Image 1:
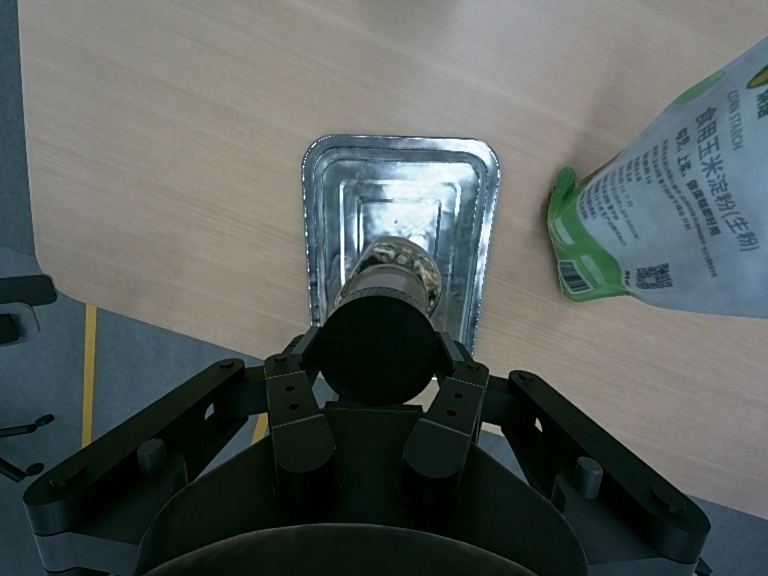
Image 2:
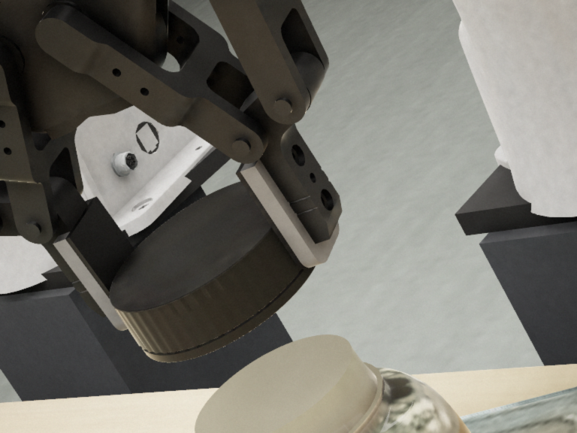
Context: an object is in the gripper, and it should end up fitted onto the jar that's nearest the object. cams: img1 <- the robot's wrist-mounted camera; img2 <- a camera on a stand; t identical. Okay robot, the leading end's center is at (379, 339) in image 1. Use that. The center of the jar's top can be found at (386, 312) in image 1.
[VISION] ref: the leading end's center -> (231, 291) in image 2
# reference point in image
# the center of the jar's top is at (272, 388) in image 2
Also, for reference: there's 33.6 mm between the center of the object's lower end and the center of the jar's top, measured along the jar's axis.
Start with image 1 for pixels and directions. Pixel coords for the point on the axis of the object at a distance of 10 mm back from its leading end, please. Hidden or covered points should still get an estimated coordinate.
(378, 347)
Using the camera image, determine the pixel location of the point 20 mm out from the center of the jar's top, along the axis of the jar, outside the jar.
(385, 324)
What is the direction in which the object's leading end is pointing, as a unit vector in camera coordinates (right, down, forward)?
[0.01, -0.22, 0.97]
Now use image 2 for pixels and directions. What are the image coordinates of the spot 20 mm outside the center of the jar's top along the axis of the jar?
(240, 336)
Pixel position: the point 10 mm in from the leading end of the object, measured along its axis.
(214, 266)
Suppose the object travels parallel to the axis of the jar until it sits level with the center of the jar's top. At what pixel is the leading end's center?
(284, 380)
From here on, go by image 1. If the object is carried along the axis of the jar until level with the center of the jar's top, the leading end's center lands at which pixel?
(381, 316)
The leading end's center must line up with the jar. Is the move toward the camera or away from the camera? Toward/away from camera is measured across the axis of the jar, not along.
Toward
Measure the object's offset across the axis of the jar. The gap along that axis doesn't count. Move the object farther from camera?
No
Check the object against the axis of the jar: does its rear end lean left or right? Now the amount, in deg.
1° right
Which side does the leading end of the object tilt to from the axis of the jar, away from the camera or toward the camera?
Away
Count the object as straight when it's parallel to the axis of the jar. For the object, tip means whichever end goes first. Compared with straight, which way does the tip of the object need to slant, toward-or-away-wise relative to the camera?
Toward the camera
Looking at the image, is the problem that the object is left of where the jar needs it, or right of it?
It's left of it.
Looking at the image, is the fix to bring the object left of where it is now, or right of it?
The fix is to bring it right.
